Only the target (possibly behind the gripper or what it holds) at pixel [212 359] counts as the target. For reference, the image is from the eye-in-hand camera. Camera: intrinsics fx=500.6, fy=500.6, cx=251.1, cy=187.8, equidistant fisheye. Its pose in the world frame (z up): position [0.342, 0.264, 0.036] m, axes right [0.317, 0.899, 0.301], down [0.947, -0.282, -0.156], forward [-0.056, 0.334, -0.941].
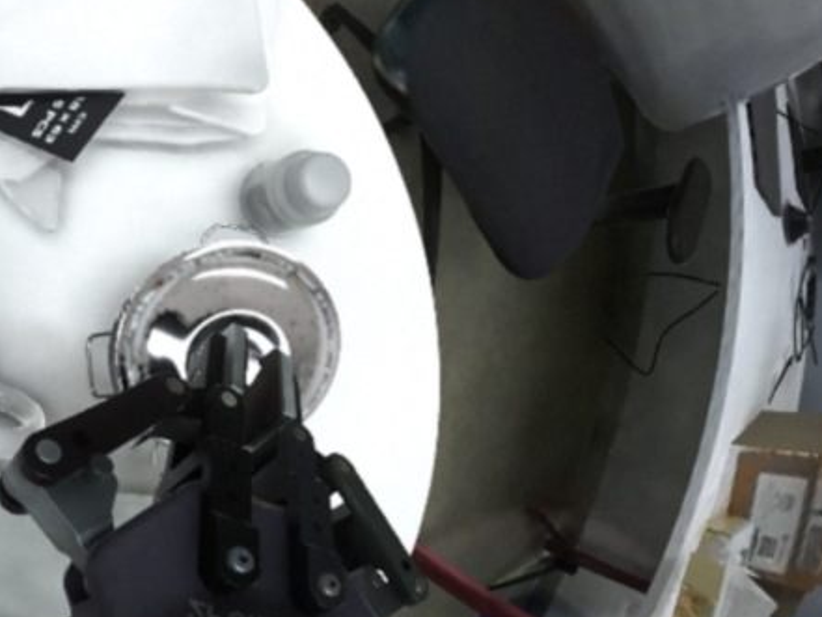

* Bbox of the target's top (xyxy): [108, 257, 307, 455]
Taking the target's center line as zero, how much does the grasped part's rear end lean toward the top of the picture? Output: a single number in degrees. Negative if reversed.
-10
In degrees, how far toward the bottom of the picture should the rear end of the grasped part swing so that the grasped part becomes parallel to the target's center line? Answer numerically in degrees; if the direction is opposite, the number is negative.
-10
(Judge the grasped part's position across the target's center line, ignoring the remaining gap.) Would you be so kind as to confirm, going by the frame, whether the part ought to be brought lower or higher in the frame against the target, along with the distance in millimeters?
Lower, 8 mm
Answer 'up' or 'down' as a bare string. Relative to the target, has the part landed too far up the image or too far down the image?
up
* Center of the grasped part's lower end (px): x=232, y=354
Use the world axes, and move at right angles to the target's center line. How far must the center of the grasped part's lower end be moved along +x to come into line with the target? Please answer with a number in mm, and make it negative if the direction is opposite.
8
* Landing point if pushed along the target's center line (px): x=213, y=342
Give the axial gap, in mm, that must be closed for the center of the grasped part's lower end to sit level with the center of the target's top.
Can't tell exactly from this far: probably 25 to 51 mm. A closer look would settle it.
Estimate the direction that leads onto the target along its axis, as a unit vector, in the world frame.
[0.00, 0.00, -1.00]
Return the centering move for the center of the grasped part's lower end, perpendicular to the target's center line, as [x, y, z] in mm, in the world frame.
[7.6, -3.5, 0.0]
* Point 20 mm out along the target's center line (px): x=222, y=367
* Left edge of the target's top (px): x=107, y=360
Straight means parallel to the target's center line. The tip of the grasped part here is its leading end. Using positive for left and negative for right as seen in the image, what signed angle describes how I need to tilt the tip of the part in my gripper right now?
4°
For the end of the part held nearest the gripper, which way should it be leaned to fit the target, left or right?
right
